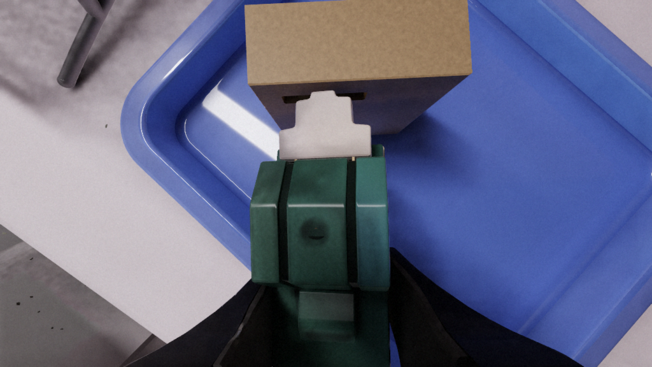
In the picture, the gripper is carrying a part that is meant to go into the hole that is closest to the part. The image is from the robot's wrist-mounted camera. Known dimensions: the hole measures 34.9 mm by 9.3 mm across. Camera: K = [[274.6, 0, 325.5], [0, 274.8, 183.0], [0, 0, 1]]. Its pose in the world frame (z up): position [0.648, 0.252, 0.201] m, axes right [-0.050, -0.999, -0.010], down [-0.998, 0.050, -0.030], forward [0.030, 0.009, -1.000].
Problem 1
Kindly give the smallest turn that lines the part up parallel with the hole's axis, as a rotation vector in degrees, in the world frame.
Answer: [0, -1, 2]
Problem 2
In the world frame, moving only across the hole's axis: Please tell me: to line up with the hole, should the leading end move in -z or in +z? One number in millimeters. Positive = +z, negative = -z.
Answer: -14
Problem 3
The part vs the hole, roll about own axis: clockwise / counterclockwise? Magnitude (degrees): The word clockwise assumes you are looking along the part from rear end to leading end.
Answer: counterclockwise, 10 degrees
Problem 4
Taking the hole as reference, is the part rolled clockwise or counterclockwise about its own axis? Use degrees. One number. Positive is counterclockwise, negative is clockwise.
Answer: 10
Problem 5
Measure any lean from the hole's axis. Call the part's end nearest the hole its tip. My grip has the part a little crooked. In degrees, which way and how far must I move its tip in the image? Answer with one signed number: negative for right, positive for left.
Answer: 2°
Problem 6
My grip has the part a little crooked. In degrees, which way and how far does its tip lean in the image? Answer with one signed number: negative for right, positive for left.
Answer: -2°
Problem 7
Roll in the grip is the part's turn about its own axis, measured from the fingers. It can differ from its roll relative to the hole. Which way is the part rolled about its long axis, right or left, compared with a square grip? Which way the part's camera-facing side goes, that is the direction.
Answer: left
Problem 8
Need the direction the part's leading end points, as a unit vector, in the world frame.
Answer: [1.00, -0.03, -0.01]
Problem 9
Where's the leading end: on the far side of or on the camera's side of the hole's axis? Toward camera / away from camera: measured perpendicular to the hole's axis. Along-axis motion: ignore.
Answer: camera's side
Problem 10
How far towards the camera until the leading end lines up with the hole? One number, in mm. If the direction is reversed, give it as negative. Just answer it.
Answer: -14
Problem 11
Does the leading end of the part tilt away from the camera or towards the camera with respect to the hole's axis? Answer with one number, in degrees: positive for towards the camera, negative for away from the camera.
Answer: -1
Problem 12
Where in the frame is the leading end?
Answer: [324, 94]
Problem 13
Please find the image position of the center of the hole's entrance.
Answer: [324, 98]
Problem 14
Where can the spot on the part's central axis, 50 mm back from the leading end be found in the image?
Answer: [327, 231]
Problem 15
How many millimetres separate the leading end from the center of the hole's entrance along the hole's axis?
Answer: 3 mm
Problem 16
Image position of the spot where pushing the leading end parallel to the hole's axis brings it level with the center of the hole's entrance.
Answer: [323, 85]
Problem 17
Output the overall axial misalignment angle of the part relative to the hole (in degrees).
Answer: 2 degrees
